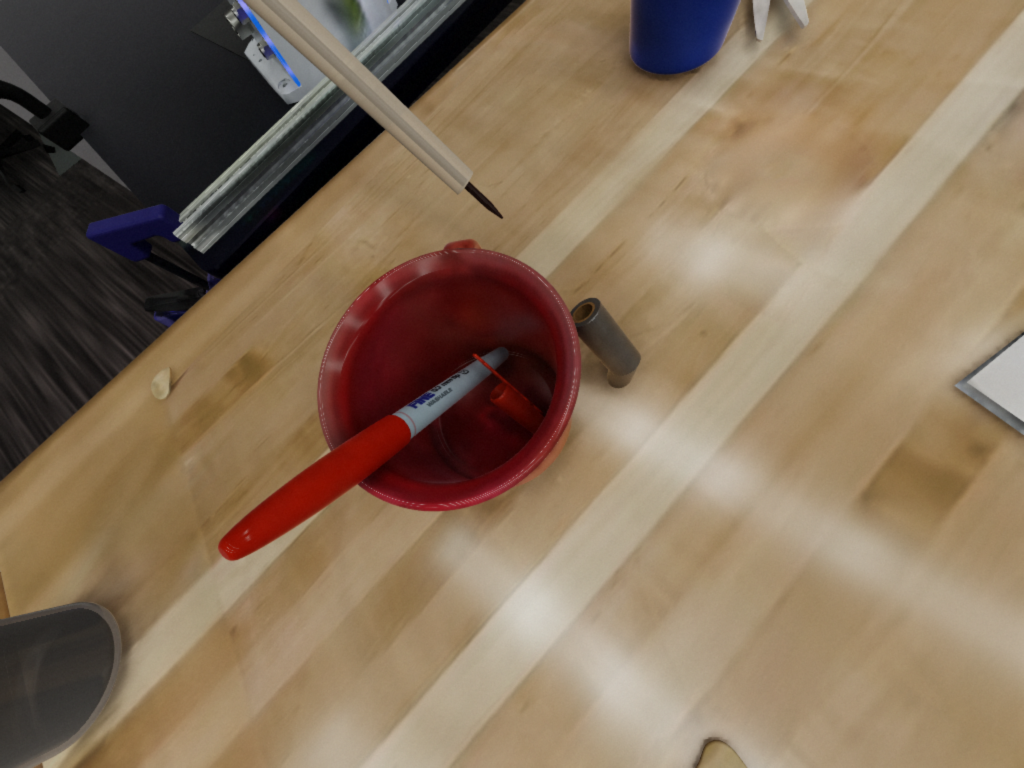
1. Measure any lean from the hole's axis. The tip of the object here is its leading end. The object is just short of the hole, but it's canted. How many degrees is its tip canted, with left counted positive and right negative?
-7°
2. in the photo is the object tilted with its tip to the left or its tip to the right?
right
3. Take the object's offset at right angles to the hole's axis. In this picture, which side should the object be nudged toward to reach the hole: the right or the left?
It should be nudged toward the right.
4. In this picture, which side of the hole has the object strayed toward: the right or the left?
It has strayed toward the left.
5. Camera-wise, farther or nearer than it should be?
Farther
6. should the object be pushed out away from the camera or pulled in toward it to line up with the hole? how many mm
pulled in toward the camera, 1.9 mm
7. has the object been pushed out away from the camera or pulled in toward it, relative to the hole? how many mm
pushed out away from the camera, 1.9 mm
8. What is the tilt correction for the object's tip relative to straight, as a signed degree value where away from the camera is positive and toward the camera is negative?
-2°
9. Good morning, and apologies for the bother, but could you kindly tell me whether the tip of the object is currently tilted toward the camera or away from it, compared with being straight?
Away
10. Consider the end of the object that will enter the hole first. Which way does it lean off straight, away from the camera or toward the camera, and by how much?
Away from the camera, 2°
